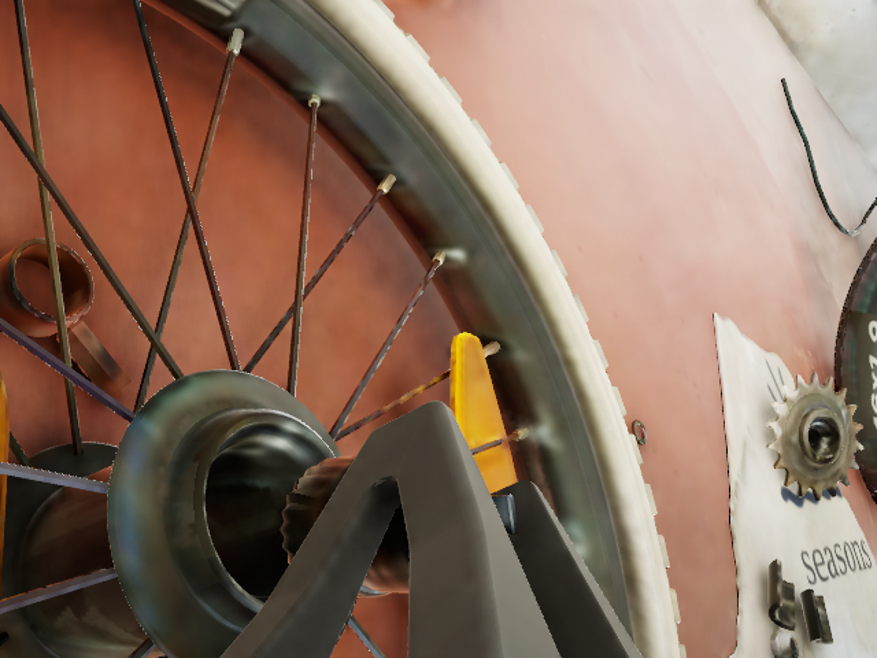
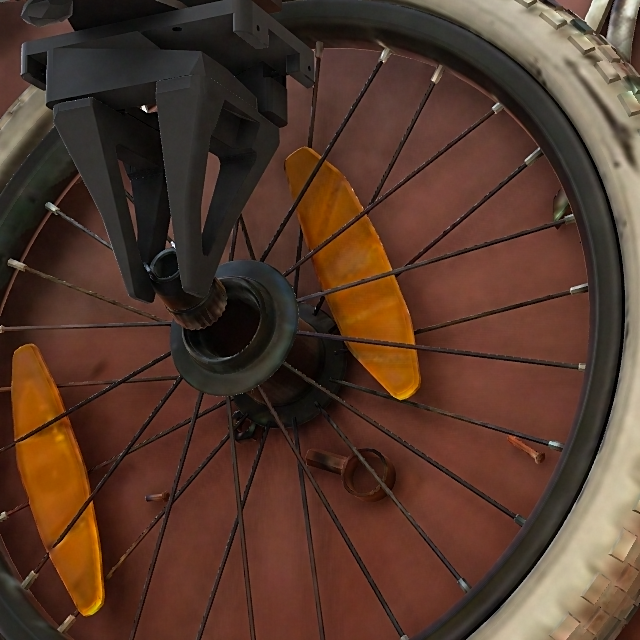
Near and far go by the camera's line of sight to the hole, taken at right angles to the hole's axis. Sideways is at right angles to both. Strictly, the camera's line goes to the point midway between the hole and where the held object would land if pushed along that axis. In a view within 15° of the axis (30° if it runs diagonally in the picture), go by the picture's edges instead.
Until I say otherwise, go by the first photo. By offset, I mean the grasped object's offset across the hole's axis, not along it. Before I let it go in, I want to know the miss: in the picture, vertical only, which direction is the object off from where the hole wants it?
Down
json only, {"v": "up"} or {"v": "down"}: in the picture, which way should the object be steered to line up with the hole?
{"v": "up"}
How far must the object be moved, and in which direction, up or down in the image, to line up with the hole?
5.1 mm up
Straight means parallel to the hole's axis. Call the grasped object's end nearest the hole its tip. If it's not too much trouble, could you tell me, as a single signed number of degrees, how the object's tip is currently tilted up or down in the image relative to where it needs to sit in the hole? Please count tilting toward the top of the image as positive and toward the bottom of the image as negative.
+9°
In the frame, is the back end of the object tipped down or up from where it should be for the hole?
down
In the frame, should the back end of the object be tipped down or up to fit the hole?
up
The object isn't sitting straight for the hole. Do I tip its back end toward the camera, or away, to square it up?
Away
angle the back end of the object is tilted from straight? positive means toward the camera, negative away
+9°
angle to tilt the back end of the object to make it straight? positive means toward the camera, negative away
-9°
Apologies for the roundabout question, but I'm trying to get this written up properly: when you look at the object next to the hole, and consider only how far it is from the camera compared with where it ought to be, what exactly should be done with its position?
Move it closer to the camera
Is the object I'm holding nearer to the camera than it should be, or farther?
It's farther than it should be.
